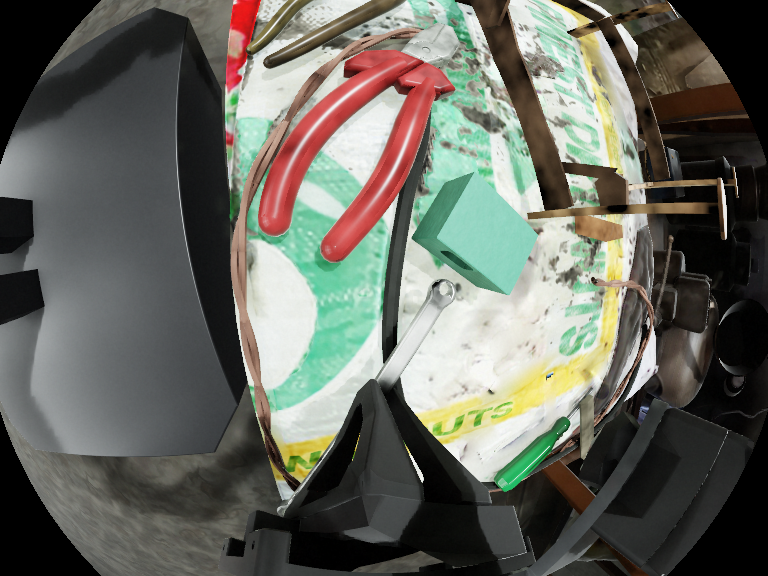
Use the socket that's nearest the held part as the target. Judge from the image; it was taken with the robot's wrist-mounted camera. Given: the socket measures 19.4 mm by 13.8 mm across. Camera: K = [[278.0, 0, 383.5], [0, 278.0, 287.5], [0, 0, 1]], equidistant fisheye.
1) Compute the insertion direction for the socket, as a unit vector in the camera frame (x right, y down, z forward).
[0.52, -0.86, 0.02]
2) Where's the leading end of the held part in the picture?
[448, 280]
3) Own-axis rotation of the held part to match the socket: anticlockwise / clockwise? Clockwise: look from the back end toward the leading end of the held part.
clockwise
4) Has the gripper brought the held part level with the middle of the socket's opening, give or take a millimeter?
no
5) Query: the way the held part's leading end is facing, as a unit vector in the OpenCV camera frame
[0.53, -0.85, -0.02]
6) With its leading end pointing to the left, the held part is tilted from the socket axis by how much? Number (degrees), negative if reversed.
-1.1
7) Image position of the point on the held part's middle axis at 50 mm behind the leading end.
[396, 363]
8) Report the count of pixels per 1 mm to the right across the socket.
1.8
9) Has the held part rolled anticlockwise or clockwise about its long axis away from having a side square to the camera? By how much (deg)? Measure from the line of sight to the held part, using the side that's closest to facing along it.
clockwise, 14.8°
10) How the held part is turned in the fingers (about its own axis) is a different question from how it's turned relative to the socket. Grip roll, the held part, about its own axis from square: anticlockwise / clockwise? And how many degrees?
anticlockwise, 13.4°
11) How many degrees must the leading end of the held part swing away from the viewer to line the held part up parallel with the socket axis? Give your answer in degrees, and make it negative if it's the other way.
+1.7
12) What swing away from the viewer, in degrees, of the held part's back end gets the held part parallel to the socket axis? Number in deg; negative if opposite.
-1.7
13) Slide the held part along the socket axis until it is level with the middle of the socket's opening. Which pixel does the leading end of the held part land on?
[461, 259]
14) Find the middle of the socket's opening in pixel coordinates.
[456, 260]
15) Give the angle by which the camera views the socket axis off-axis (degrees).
76.5°
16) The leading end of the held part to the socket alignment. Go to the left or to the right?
left
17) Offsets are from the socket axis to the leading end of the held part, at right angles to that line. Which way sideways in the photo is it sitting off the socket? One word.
right
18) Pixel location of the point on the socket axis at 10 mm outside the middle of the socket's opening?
[447, 276]
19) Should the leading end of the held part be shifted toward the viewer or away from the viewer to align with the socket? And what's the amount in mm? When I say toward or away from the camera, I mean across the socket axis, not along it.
Hard to tell from this view: probably between 0.0 mm and 10.0 mm away. I'd look again from closer, or from another side.
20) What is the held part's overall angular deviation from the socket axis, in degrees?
2.0°
